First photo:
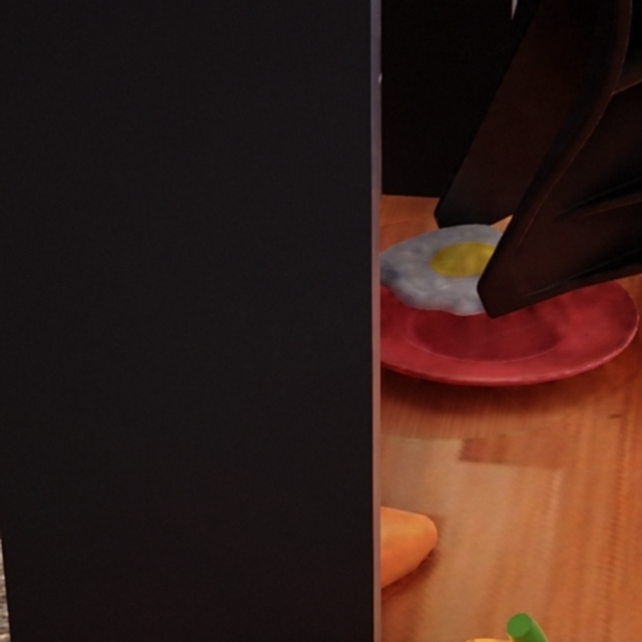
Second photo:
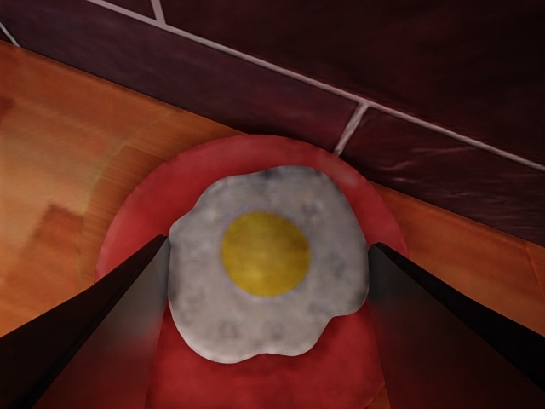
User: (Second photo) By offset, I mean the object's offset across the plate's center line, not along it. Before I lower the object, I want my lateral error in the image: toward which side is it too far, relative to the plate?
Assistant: The right.

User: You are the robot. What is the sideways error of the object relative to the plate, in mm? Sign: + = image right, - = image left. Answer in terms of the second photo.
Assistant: +0.8 mm

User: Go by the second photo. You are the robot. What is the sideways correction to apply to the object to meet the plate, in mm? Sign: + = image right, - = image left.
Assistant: -0.8 mm

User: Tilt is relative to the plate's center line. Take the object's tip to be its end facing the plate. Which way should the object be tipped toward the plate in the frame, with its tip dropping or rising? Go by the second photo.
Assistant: rising

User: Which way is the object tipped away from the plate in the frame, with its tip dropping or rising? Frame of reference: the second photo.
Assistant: dropping

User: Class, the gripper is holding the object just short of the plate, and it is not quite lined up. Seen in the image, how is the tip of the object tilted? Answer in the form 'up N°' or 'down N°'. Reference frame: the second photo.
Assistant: down 4°

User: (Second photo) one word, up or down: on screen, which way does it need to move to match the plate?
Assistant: down

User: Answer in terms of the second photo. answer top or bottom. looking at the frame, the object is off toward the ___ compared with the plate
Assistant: top

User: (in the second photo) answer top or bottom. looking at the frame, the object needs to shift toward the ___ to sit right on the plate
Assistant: bottom
